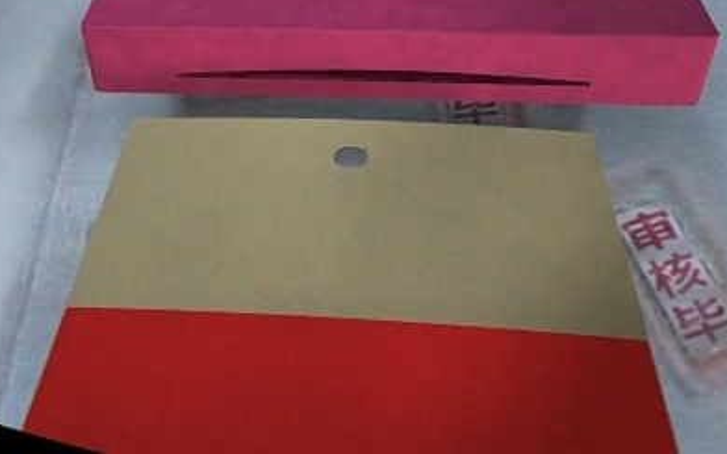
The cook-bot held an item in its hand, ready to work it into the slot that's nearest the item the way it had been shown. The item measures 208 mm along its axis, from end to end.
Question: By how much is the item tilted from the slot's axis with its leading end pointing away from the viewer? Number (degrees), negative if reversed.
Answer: -1
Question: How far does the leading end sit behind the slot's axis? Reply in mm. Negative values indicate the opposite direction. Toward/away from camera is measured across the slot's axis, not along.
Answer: -4.2
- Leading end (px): (356, 122)
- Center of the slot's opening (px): (377, 75)
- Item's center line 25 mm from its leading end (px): (349, 249)
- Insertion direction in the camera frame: [0.10, -0.61, 0.79]
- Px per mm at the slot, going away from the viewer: 4.7
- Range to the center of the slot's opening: 14.8 cm
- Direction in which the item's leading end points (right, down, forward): [0.11, -0.62, 0.77]
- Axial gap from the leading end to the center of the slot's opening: 17.6 mm
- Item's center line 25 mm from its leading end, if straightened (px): (352, 246)
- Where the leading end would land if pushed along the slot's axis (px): (358, 55)
